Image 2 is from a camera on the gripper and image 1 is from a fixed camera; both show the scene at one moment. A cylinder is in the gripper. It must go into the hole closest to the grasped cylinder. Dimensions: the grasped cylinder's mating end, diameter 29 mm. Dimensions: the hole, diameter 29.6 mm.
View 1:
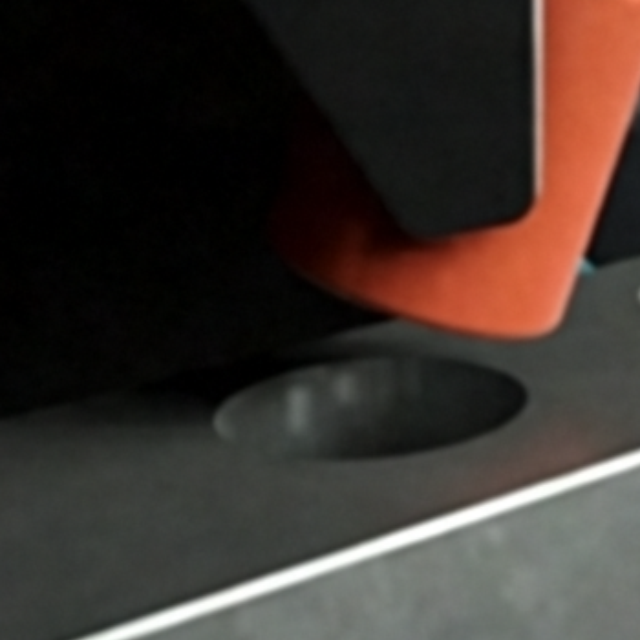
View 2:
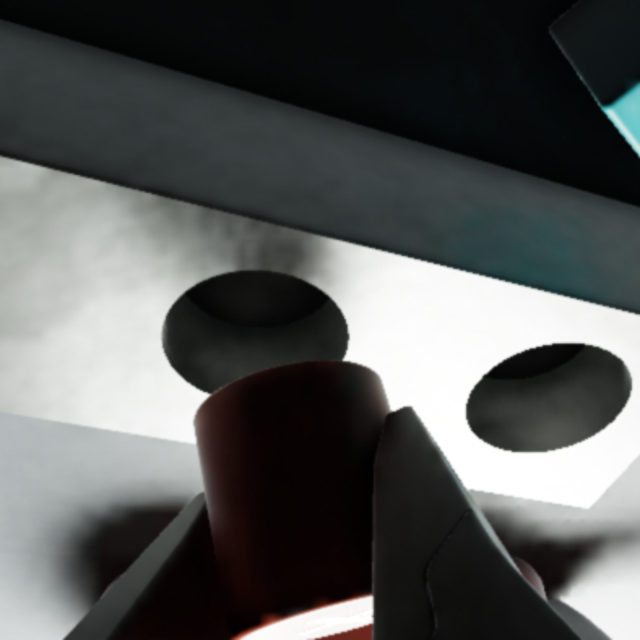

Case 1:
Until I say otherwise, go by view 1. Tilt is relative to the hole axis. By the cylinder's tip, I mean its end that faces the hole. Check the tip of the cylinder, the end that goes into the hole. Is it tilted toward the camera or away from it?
Away from it

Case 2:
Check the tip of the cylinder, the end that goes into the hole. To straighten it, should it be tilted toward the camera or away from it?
Toward the camera

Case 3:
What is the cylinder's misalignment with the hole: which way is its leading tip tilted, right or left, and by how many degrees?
Left, 22 degrees

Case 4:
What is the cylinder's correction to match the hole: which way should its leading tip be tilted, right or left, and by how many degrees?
Right, 22 degrees

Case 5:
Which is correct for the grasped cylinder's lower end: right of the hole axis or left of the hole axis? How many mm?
Right, 4.7 mm

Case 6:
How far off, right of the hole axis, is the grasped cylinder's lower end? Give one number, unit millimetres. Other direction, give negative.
4.7

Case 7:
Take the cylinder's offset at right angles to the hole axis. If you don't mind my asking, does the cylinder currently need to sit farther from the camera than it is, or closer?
closer
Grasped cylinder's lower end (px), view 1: (412, 278)
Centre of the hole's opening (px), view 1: (371, 404)
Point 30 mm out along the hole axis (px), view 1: (344, 83)
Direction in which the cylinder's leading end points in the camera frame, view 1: [-0.31, 0.89, 0.34]
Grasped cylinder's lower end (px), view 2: (288, 401)
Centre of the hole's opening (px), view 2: (256, 342)
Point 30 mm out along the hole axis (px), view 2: (250, 499)
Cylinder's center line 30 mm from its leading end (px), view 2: (334, 604)
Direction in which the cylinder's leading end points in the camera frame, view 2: [-0.24, -0.85, 0.46]
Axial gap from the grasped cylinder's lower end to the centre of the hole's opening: 11.2 mm
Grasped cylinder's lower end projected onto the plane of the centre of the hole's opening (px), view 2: (288, 350)
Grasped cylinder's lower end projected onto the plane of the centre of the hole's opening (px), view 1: (420, 391)

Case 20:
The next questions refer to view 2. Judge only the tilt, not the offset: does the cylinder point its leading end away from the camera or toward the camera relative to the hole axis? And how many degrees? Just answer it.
Toward, 19°

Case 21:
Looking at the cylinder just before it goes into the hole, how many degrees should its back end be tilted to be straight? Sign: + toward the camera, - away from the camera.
+19°
